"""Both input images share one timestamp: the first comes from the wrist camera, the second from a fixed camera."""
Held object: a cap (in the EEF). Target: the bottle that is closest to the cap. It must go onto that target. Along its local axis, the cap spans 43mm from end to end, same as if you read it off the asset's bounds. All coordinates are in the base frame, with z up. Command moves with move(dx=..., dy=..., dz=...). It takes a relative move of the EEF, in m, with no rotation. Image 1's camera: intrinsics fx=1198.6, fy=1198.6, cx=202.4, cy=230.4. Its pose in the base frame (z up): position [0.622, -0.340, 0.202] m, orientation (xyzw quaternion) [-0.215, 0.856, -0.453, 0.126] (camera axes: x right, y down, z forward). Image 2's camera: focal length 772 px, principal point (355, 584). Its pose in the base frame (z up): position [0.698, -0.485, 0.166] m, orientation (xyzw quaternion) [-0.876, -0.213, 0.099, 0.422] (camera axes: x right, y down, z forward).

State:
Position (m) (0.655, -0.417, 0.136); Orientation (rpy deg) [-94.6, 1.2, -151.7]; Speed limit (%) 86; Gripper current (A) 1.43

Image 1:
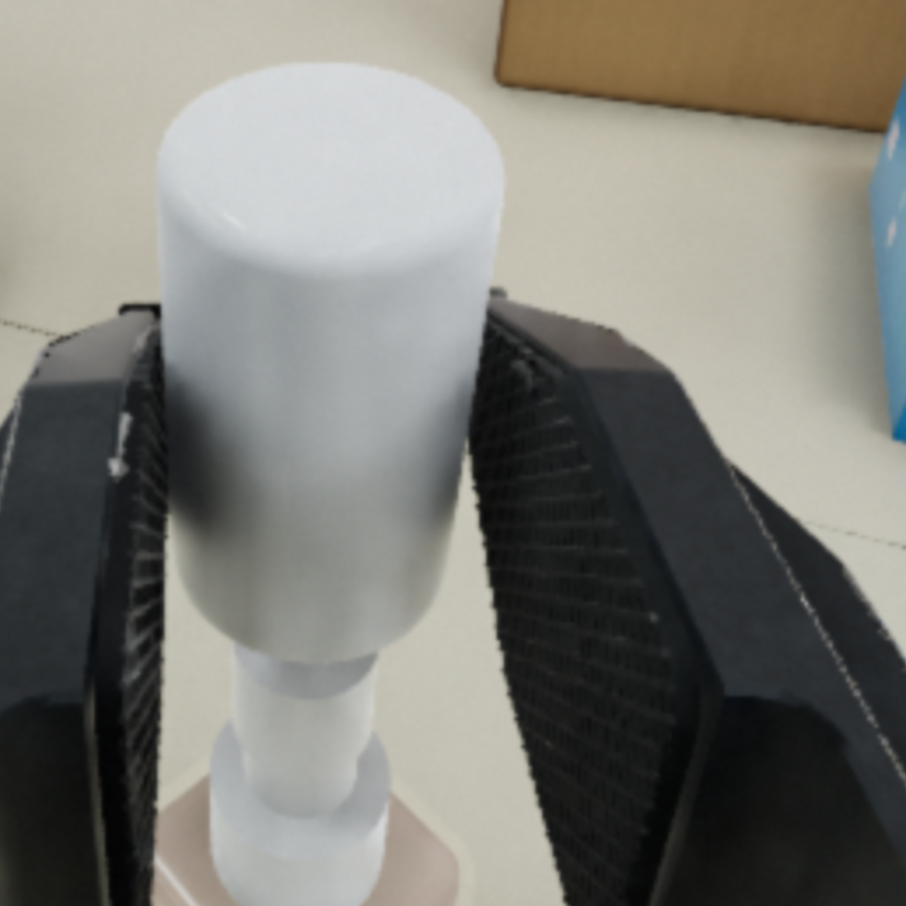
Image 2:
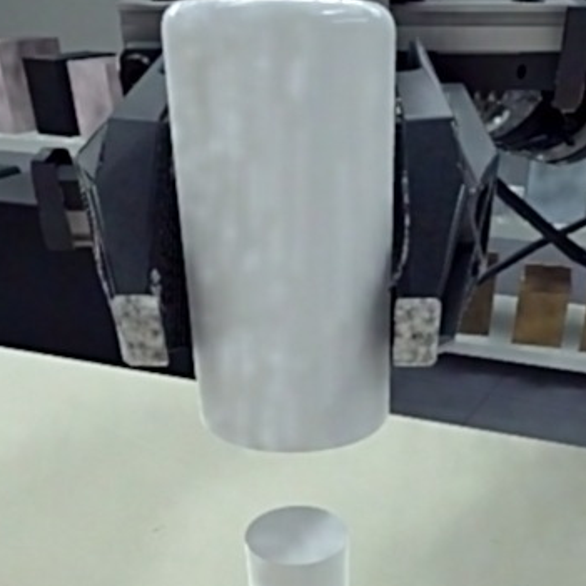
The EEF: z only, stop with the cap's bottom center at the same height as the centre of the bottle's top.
move(dx=0.000, dy=0.000, dz=-0.016)
